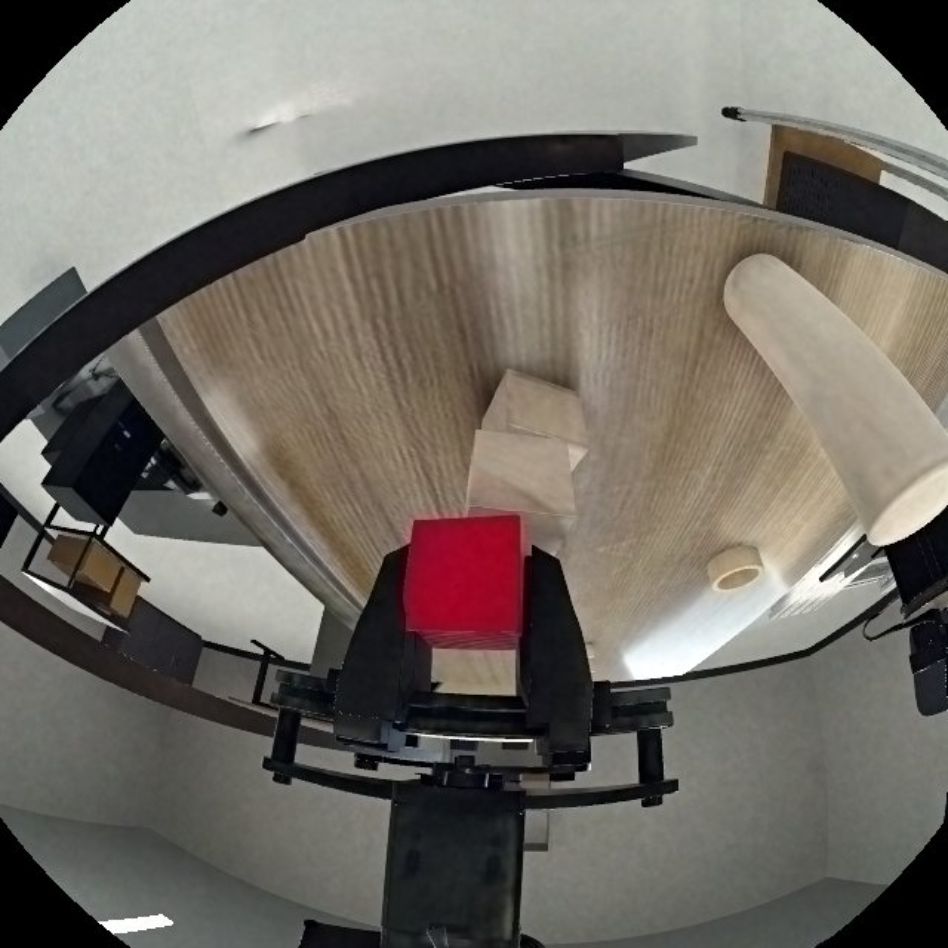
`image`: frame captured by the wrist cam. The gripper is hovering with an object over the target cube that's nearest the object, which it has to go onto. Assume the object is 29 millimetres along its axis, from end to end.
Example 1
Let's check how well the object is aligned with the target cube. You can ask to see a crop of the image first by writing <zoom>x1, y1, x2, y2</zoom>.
<zoom>360, 400, 710, 750</zoom>
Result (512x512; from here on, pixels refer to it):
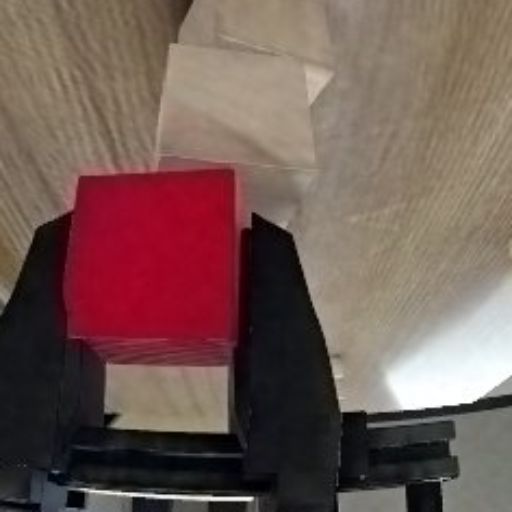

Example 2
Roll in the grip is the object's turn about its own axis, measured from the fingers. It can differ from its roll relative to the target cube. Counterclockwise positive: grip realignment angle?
-10°

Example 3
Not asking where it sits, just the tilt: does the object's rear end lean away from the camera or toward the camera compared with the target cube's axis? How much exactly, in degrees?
away, 7°

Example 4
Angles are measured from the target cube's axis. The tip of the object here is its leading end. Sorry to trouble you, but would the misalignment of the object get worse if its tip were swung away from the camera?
No

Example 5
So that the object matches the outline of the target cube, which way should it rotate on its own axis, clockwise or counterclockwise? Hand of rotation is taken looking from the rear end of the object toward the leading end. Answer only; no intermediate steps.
clockwise

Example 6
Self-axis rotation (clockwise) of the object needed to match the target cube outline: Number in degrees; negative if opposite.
18

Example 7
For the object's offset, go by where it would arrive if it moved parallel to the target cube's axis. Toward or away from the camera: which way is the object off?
Toward the camera

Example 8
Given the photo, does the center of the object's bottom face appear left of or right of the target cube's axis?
left

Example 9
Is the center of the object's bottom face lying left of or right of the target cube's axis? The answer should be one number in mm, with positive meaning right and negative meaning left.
-11.0

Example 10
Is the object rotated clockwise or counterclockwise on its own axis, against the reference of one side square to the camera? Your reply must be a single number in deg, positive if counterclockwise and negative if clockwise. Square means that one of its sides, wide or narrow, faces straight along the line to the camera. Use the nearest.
13
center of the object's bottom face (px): (170, 205)
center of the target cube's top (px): (225, 205)
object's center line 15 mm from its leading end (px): (166, 278)
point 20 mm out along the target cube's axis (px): (224, 296)
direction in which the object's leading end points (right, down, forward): [0.05, -0.84, 0.55]
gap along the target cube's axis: 2.9 mm
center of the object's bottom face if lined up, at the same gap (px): (225, 217)
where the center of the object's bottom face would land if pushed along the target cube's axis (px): (171, 192)
